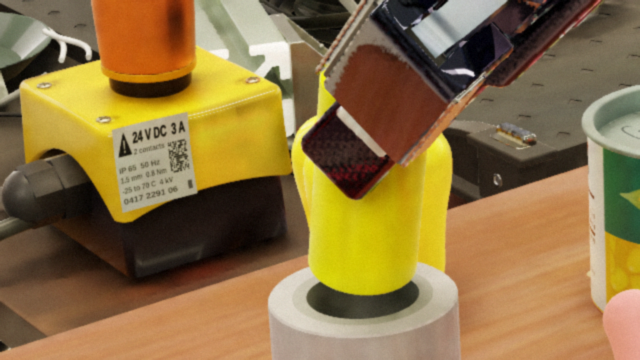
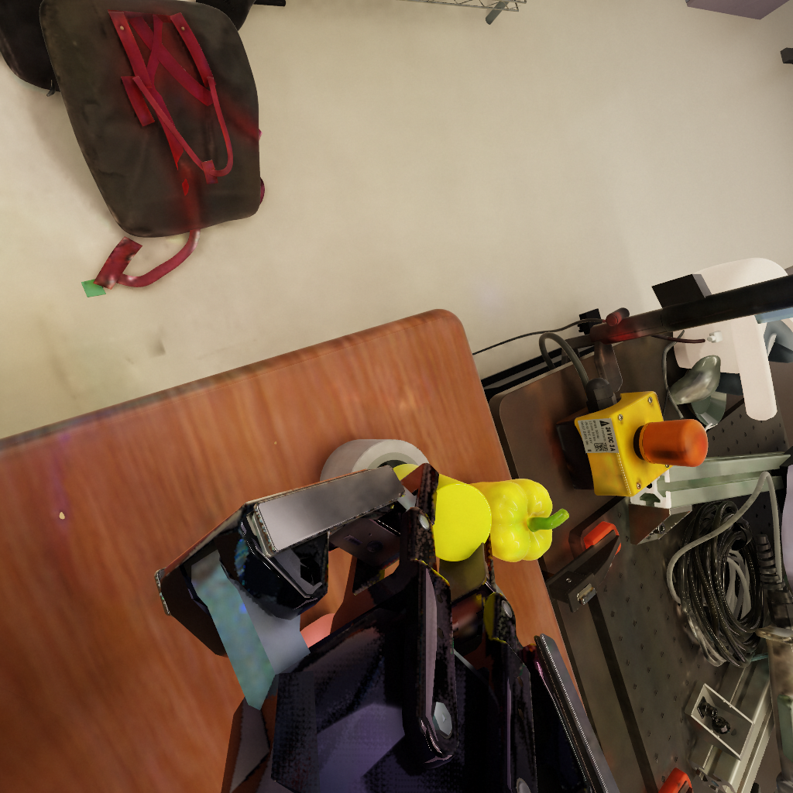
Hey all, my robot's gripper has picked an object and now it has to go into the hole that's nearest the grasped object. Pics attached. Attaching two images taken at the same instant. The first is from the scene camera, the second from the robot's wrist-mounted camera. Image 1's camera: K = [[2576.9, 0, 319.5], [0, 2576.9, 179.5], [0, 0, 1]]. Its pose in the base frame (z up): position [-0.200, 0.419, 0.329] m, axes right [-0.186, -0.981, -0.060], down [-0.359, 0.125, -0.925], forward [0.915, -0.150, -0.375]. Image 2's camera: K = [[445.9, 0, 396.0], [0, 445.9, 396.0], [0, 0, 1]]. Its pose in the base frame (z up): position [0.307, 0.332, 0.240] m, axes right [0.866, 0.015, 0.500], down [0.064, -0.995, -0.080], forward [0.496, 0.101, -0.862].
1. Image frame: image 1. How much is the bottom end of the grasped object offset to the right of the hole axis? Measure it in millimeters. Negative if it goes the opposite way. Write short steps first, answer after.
Leading end at (362,263), hole at (362,294)
Gap along the axis ≈ 7.6 mm
Pushed straight in, it lands at (364,289)
Its miss has a component of 1.6 px right
Scale that way ≈ 3.71 px/mm
Offset = 1.6 / 3.71 = 0.4 mm
Answer: 0.4

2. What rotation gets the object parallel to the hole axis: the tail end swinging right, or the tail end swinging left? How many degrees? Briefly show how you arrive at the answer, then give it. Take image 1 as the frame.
Leading end at (362,263)
20 mm back along its center line: (366,202)
If it were straight, that would be at (358,195)
The difference has a component of 7.9 px right
At about 3.76 px/mm, that's 7.9 / 3.76 = 2.1 mm
Its tail end leans asin(2.1 / 20) = 6° that way, so its leading end points left
Answer: 6 deg left

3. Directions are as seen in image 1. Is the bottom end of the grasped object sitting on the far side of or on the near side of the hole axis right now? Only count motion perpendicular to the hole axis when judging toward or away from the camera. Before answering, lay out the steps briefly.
Image 1: leading end at (362,263), hole at (362,294)
Image 2: leading end at (407,493), hole at (394,489)
Let g be the gap along the axis, d the offset away from image 1's camera, and s the offset to the right in image 1
s ≈ 0.4 mm
In image 1 it looks 8.3 mm out along the axis: 0.91 g + 0.42 d = 8.3
In image 2 it looks 6.6 mm out along the axis: 0.51 g + 0.86 d + 0.03 s = 6.6
Solving: g = 7.7 mm, d = 3.1 mm
Answer: far side

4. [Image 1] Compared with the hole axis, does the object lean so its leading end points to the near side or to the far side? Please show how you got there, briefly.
If it were straight, the object would be seen about 66° from end-on
It's seen about 55° from end-on
Its tail end leans 66 - 55 = 11° to the near side, so its leading end points to the far side
Answer: far side
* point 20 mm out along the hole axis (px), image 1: (358,226)
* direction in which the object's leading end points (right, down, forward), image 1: [-0.05, 0.83, 0.55]
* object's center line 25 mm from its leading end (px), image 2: (425,503)
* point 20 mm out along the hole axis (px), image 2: (415,494)
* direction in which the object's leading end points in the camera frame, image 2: [-0.30, 0.02, 0.95]
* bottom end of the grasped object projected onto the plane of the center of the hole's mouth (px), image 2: (399,491)
